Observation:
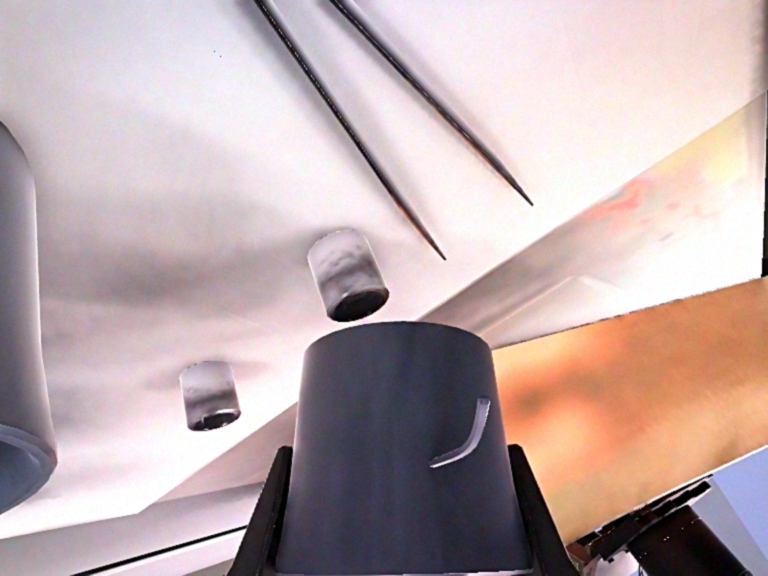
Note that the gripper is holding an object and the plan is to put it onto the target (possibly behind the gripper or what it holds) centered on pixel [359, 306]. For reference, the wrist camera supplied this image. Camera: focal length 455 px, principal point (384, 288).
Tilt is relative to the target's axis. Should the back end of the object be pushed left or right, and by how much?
Right, 19°
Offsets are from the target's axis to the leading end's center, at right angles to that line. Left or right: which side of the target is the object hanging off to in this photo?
right
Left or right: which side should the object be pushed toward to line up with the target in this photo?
left
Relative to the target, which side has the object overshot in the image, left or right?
Right
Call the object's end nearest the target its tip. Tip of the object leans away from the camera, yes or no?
Yes
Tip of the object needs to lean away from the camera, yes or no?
No
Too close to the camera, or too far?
Too far.
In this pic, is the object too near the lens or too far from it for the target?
Too far
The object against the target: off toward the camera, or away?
away
